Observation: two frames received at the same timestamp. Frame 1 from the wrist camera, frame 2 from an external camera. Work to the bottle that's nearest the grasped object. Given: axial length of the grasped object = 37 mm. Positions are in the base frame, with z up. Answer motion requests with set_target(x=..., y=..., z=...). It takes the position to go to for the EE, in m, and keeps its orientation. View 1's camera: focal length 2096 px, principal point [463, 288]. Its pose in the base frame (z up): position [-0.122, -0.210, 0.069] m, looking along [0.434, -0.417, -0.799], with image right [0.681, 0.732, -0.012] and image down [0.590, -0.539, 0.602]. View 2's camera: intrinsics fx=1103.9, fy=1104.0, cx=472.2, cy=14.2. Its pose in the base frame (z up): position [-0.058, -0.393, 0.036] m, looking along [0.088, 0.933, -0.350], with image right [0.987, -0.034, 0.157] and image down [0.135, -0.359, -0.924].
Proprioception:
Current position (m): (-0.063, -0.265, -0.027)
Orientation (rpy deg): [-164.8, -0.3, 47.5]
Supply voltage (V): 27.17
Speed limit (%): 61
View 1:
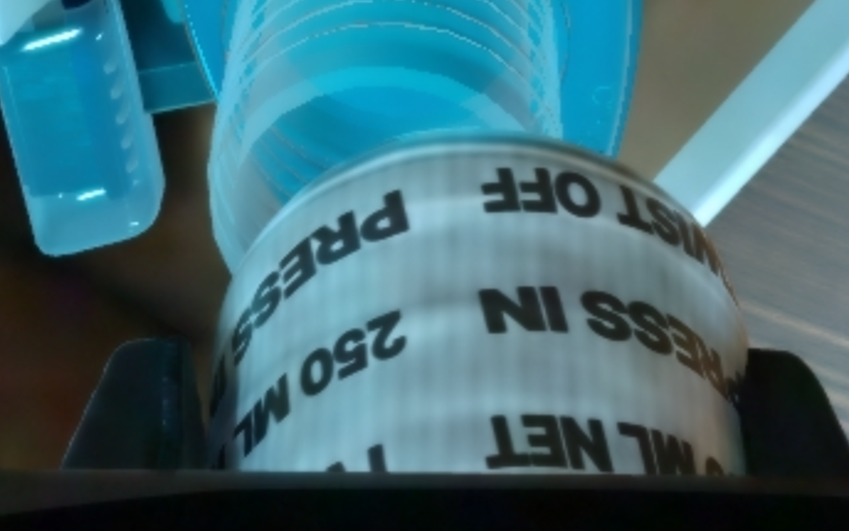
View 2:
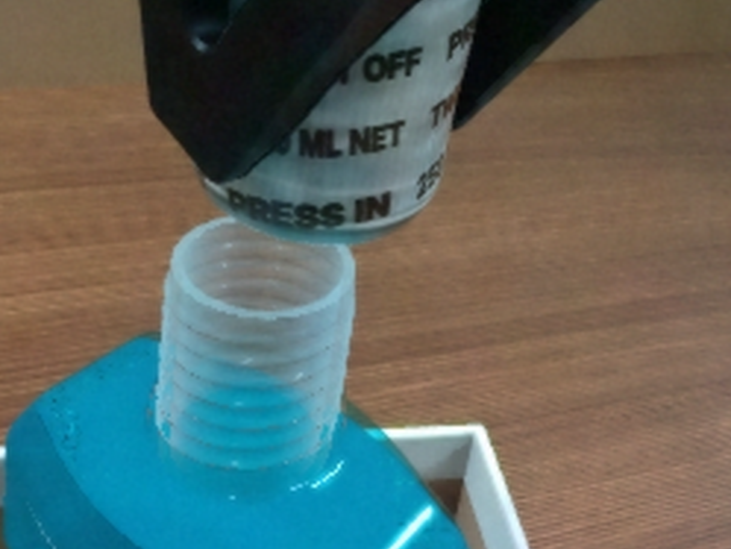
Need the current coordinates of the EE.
(-0.063, -0.265, -0.027)
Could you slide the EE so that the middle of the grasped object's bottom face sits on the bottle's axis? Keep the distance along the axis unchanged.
set_target(x=-0.067, y=-0.270, z=-0.027)
